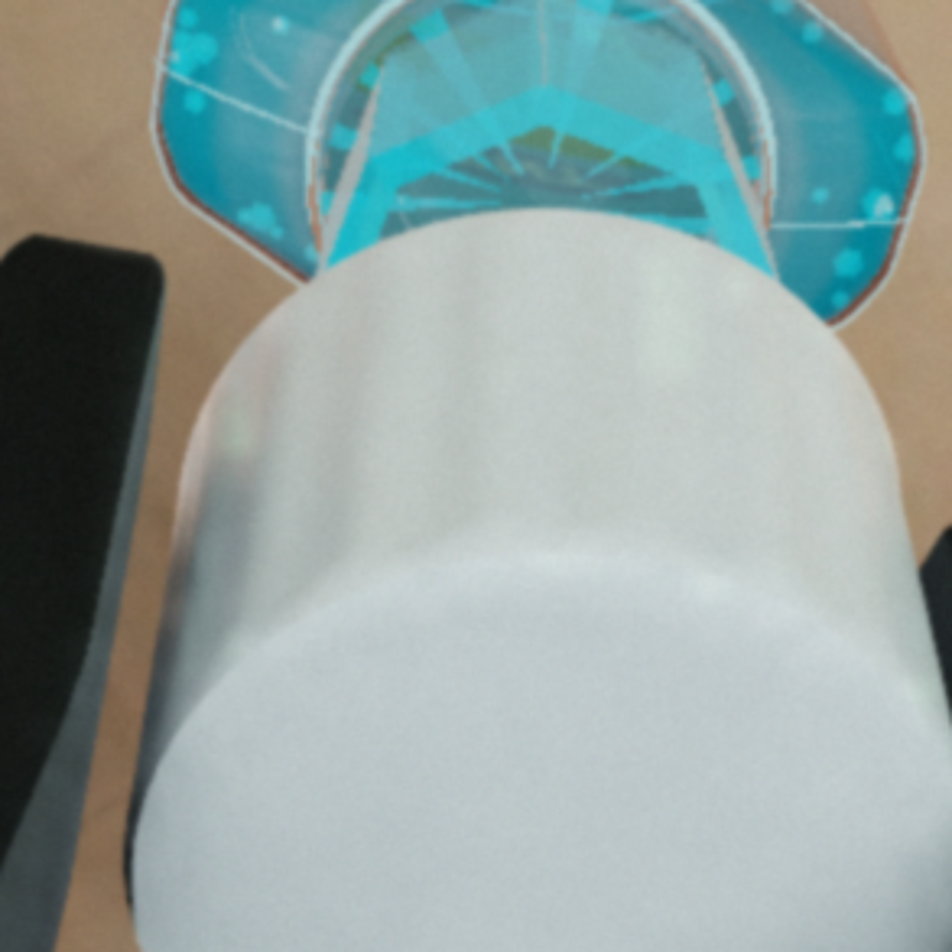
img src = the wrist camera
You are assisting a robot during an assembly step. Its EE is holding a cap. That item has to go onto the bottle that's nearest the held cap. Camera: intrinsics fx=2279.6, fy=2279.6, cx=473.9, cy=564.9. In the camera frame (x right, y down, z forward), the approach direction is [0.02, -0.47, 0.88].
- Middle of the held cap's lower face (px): (538, 532)

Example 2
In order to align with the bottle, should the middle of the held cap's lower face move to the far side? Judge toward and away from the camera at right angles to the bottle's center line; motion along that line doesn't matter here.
No

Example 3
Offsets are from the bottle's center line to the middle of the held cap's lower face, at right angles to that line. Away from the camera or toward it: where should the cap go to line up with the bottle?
Toward it
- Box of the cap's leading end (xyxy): [182, 201, 898, 811]
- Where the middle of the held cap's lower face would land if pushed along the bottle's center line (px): (535, 361)

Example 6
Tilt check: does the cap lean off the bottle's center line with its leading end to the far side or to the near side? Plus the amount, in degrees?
Near side, 5°

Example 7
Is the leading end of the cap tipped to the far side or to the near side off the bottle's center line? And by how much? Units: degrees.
Near side, 5°
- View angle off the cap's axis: 32°
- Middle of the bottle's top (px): (546, 320)
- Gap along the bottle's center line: 14.0 mm
